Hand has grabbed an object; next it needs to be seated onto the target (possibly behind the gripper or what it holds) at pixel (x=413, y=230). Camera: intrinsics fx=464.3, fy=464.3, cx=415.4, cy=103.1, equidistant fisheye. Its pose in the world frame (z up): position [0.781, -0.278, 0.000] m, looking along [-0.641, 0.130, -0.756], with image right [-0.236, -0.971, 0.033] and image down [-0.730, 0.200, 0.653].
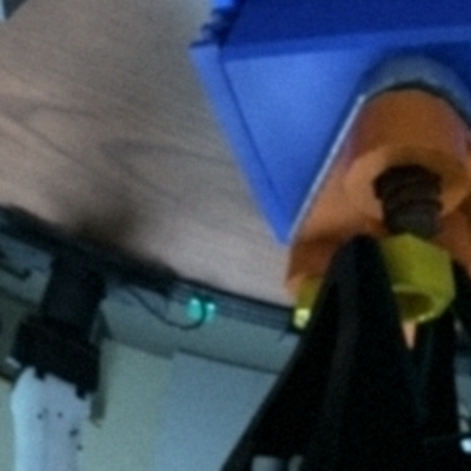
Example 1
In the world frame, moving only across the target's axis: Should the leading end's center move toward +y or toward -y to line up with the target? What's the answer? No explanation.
-y
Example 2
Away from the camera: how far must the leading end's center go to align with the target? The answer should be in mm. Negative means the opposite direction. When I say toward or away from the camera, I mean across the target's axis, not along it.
-6
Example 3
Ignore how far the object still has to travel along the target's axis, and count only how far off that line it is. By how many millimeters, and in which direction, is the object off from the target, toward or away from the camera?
6 mm away from the camera
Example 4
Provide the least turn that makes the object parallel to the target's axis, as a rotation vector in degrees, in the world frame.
[-2, 1, 0]
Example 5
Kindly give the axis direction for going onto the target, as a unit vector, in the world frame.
[0.00, 0.00, -1.00]
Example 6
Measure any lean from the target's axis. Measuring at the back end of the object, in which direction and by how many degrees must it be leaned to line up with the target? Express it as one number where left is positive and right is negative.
+3°
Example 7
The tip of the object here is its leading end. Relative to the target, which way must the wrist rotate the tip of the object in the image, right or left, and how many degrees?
Right, 3 degrees
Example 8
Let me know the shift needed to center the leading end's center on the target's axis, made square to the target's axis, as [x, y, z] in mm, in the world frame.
[4.6, -7.0, 0.0]
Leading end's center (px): [395, 261]
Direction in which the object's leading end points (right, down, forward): [-0.08, -0.66, 0.74]
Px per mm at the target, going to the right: 3.2
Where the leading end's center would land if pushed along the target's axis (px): [395, 241]
